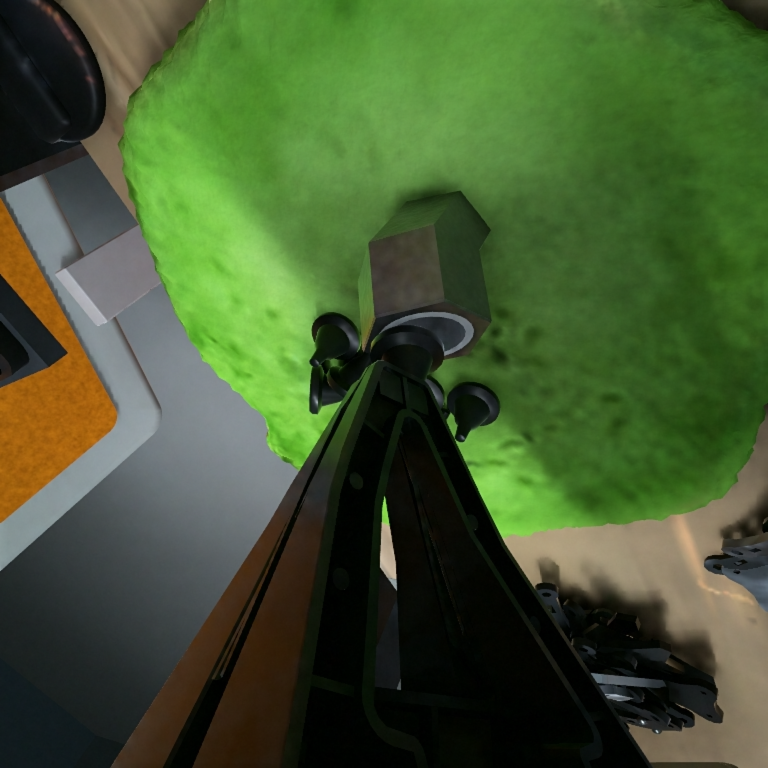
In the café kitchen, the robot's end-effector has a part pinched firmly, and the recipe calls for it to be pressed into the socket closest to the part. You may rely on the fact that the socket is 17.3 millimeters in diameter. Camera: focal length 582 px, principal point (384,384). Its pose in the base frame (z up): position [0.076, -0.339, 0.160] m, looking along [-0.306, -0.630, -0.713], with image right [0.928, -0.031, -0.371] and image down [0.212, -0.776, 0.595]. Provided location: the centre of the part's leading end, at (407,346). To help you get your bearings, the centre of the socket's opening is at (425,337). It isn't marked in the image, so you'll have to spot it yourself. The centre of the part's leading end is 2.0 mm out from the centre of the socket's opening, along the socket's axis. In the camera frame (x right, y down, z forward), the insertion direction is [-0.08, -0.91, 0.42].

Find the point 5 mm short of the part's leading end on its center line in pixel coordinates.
(407,365)

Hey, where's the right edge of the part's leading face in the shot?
(444,344)

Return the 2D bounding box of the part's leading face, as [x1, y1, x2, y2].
[370, 322, 443, 369]

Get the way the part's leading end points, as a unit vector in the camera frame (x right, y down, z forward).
[0.03, -0.81, 0.59]

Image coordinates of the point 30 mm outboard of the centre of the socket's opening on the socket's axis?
(441,471)

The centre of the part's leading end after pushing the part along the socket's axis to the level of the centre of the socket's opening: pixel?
(406,338)

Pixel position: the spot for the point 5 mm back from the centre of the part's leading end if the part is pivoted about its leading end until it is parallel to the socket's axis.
(409,367)

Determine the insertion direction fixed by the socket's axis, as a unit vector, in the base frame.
[-0.39, 0.44, -0.81]

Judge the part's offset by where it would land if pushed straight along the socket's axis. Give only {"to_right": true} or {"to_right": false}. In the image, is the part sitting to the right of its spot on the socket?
{"to_right": false}

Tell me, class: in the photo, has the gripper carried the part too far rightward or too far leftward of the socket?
It has carried it too far leftward.

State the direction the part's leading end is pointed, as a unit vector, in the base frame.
[-0.33, 0.25, -0.91]

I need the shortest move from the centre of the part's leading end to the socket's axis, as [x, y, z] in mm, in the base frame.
[3.7, -0.2, -1.9]

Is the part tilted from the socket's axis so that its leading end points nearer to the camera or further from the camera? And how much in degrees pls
Further, 12 degrees

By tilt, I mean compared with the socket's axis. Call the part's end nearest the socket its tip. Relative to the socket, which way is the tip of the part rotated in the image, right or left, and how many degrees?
Right, 5 degrees

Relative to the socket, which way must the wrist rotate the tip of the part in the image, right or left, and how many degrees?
Left, 5 degrees

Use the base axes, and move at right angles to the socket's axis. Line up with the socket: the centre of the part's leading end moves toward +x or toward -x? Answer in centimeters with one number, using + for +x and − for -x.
0.4

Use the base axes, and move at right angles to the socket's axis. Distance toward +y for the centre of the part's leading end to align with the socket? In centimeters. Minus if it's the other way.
0.0

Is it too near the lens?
Yes
